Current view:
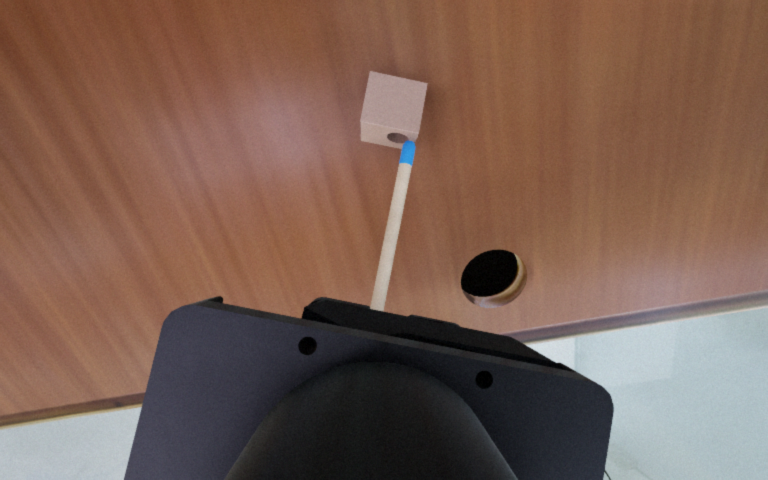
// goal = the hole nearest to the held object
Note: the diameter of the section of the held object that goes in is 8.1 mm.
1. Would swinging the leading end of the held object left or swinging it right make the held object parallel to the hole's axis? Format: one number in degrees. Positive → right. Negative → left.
-1
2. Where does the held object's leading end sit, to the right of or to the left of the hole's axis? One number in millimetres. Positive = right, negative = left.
8
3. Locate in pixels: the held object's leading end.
(409, 142)
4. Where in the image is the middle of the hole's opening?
(397, 138)
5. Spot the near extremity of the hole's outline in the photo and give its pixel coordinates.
(398, 133)
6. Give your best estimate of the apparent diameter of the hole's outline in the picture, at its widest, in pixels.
22 px
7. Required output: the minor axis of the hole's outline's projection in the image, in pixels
10 px
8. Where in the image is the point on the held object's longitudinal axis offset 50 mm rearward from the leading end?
(393, 222)
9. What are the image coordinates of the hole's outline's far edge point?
(397, 143)
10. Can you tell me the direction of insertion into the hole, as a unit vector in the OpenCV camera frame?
[0.18, -0.98, 0.10]
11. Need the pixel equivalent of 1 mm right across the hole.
1.7
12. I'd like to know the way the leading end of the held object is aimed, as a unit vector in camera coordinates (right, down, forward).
[0.20, -0.97, 0.12]
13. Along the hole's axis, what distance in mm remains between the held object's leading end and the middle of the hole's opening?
1 mm
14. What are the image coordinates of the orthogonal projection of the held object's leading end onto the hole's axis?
(397, 140)
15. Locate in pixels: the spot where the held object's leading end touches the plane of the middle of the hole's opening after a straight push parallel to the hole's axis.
(410, 140)
